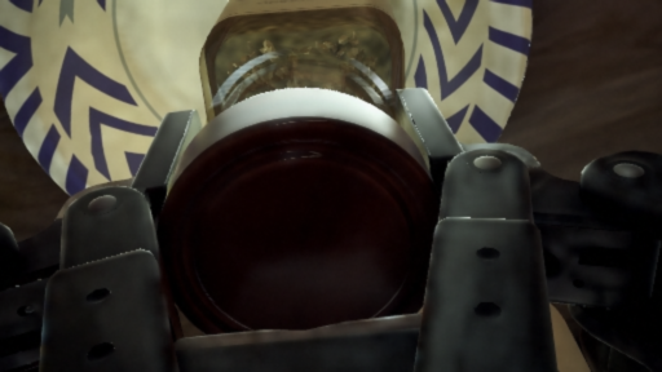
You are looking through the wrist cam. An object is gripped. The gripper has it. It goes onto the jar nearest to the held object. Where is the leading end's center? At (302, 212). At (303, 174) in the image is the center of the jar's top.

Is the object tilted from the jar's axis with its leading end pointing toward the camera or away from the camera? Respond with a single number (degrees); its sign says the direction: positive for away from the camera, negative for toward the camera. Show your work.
If it were straight, the object would be seen about 31° from end-on
It's seen about 30° from end-on
Its rear end leans 31 - 30 = 1° toward the camera, so its leading end points away from the camera
Answer: 1
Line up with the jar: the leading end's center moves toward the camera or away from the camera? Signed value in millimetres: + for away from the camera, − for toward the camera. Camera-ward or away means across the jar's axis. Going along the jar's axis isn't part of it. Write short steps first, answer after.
Leading end at (302, 212), jar at (303, 174)
Gap along the axis ≈ 14.2 mm
Pushed straight on, it lands at (305, 172)
Its miss has a component of 2.7 px toward the camera
Scale that way ≈ 4.81 px/mm
Offset = 2.7 / 4.81 = 0.6 mm
Answer: 0.6
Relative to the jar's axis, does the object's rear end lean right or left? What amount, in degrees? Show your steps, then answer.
Leading end at (302, 212)
10 mm back along its center line: (304, 246)
If it were straight, that would be at (300, 247)
The difference has a component of 3.8 px right
At about 6.7 px/mm, that's 3.8 / 6.7 = 0.6 mm
Its rear end leans asin(0.6 / 10) = 3° that way, so its leading end points left
Answer: right, 3°
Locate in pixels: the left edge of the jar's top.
(201, 167)
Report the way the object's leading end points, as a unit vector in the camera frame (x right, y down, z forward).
[-0.06, -0.47, 0.88]
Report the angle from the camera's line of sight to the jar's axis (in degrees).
28°
